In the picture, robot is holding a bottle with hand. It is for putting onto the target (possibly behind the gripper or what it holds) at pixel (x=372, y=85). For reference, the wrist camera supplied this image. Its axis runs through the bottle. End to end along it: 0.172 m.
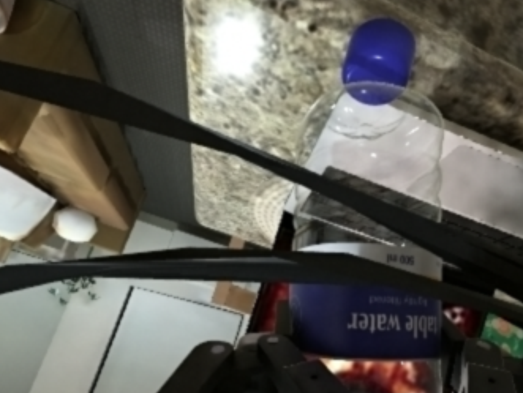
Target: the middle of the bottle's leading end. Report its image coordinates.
(365, 115)

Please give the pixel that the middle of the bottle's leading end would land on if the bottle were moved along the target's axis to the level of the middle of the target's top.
(371, 94)

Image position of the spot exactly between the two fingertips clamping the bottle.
(352, 315)

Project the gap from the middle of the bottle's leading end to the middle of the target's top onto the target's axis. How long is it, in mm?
11.8 mm

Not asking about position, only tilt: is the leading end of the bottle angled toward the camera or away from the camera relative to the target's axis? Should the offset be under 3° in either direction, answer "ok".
Toward

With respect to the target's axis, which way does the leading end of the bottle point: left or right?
Left

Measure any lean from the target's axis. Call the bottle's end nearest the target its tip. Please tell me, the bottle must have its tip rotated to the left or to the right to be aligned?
To the right.

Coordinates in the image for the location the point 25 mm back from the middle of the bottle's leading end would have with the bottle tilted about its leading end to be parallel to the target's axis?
(353, 161)

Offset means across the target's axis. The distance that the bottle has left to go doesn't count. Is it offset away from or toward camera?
Away

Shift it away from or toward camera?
Toward

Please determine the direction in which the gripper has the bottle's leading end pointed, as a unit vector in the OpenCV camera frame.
[0.04, -1.00, 0.08]

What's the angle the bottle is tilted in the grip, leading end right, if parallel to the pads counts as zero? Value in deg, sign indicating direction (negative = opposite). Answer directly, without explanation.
+1

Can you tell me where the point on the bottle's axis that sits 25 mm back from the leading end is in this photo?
(364, 167)
